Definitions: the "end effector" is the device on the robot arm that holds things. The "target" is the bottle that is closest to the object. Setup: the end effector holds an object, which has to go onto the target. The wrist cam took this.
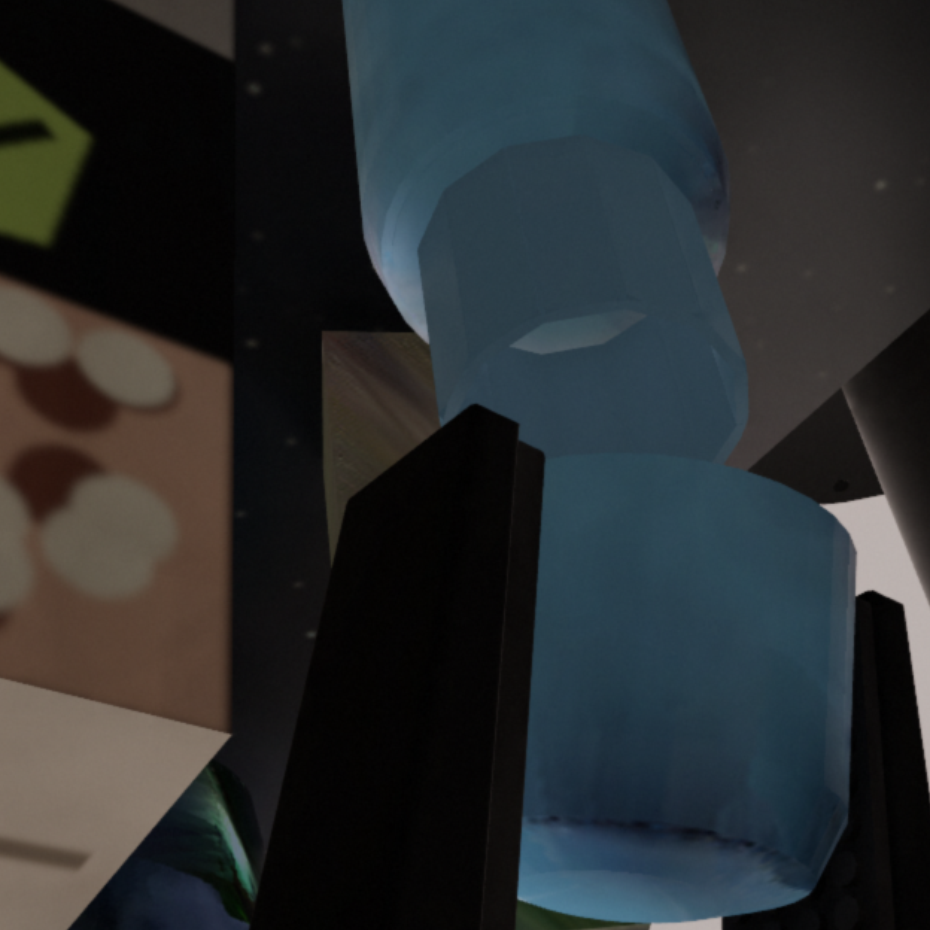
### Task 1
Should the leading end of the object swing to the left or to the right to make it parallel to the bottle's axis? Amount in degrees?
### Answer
left, 17°

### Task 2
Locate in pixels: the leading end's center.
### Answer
(652, 553)

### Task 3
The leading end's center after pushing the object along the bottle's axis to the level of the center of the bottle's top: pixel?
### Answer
(616, 409)

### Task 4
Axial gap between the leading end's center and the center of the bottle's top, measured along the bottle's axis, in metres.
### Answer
0.020 m

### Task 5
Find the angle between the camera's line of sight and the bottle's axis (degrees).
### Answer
44°

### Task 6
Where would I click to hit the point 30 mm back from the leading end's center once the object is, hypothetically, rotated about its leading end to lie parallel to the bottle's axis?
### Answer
(719, 824)

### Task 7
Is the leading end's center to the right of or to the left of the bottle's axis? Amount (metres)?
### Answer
right, 0.002 m

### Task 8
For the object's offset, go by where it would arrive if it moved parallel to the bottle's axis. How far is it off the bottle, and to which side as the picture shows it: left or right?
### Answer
2 mm to the right

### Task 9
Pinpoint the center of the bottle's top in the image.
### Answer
(599, 423)

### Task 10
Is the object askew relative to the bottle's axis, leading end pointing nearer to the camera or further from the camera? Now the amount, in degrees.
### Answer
nearer, 14°

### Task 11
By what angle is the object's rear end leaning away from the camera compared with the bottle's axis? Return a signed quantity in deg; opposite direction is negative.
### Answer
+14

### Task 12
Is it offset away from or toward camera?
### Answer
Toward

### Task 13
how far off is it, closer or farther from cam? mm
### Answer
closer, 1 mm

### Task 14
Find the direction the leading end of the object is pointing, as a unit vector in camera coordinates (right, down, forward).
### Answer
[0.07, -0.87, 0.48]

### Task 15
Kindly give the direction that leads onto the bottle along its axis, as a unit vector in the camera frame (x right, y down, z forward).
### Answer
[-0.20, -0.70, 0.69]
